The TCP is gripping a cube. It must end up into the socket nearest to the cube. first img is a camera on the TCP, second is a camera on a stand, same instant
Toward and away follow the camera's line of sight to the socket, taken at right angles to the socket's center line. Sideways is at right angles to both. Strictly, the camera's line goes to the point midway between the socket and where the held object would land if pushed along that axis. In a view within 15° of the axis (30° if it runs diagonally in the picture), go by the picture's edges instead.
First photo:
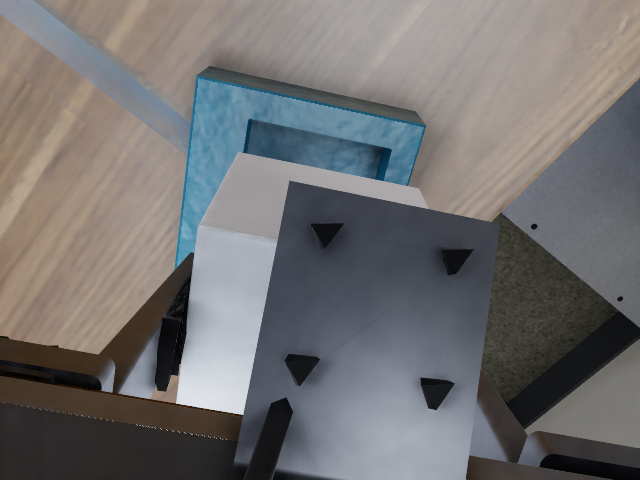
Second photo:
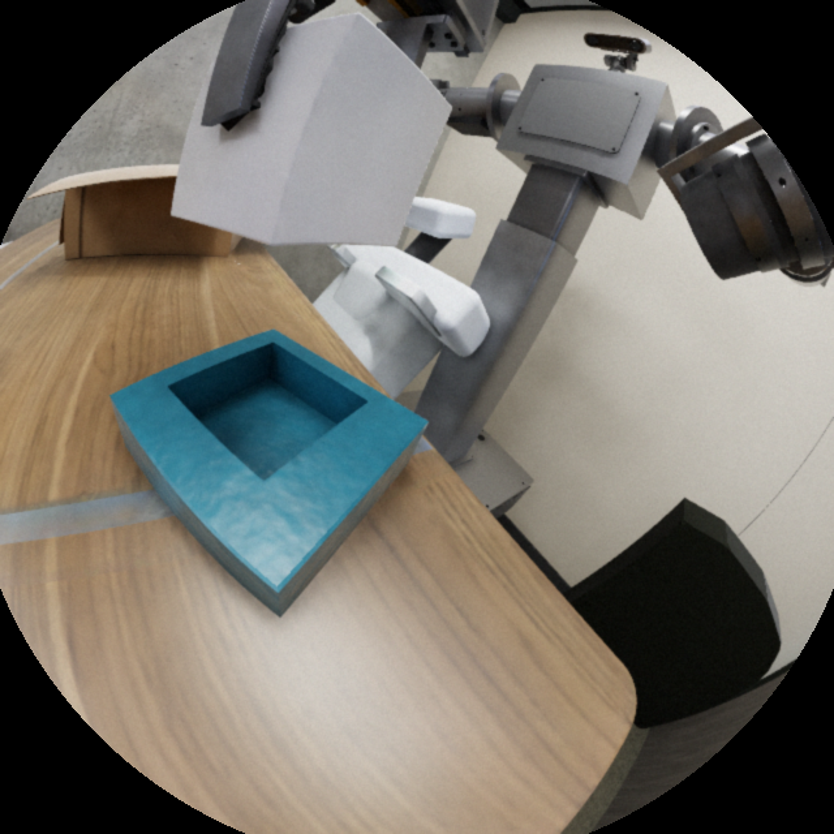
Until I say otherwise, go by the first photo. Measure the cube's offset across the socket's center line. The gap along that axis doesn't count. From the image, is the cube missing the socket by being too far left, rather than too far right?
No

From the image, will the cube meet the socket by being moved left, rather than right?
Yes

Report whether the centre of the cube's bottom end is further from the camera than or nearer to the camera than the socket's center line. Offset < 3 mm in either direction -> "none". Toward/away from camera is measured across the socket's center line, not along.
nearer

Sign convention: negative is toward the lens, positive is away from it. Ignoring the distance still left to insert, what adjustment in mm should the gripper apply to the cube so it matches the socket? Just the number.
8.2
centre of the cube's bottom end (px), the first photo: (311, 251)
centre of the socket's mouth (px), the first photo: (306, 201)
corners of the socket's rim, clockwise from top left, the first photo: (248, 118), (392, 149), (357, 274), (227, 249)
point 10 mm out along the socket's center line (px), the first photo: (306, 208)
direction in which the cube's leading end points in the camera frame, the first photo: [0.01, -0.42, 0.91]
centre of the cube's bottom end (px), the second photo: (283, 224)
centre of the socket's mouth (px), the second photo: (267, 393)
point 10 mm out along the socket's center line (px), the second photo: (269, 375)
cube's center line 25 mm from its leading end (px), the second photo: (301, 161)
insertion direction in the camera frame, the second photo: [-0.35, 0.75, 0.56]
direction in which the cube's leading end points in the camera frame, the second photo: [-0.34, 0.75, 0.57]
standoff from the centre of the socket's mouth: 7.31 cm
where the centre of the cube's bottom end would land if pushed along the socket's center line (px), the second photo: (259, 383)
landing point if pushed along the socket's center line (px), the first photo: (314, 186)
